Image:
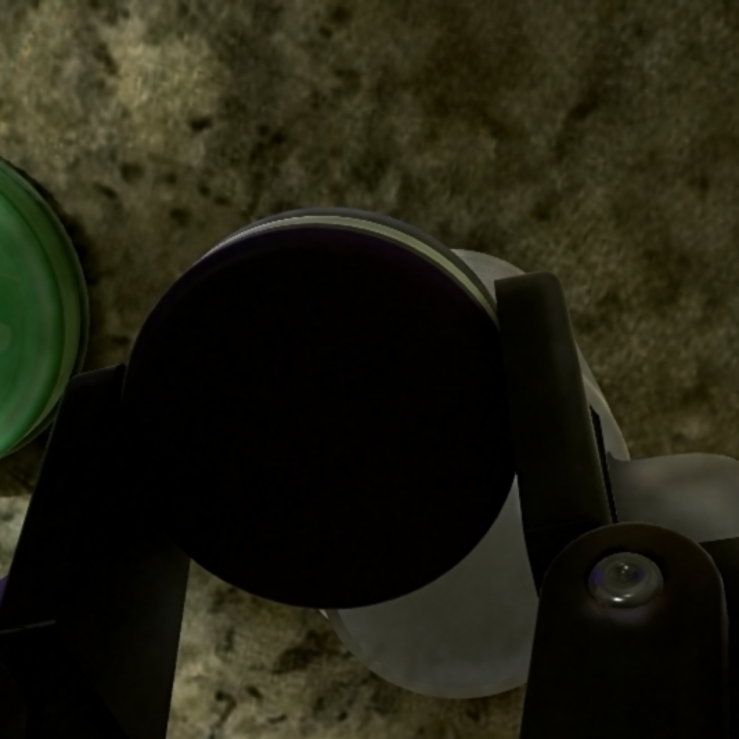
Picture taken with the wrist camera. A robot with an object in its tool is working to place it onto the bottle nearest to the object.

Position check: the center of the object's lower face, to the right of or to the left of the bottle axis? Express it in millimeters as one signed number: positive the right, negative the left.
-16

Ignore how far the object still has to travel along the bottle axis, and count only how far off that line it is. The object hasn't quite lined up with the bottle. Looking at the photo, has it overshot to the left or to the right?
It has overshot to the left.

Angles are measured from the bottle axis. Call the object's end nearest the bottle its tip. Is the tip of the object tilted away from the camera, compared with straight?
No

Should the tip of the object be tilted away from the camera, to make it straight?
Yes

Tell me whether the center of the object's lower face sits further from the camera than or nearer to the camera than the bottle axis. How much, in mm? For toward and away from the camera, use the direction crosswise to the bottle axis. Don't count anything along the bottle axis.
Nearer, 24 mm

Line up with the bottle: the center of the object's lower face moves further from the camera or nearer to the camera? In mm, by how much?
Further, 24 mm

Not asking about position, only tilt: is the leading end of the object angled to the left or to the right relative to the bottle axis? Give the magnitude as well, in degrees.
Right, 2°

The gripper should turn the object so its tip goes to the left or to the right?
So the tip goes to the left.
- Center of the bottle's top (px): (456, 574)
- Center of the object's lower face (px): (333, 389)
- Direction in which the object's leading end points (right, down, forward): [0.10, -0.31, 0.94]
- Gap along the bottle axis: 9 mm
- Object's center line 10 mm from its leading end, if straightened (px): (325, 415)
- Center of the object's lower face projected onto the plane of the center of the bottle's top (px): (340, 369)
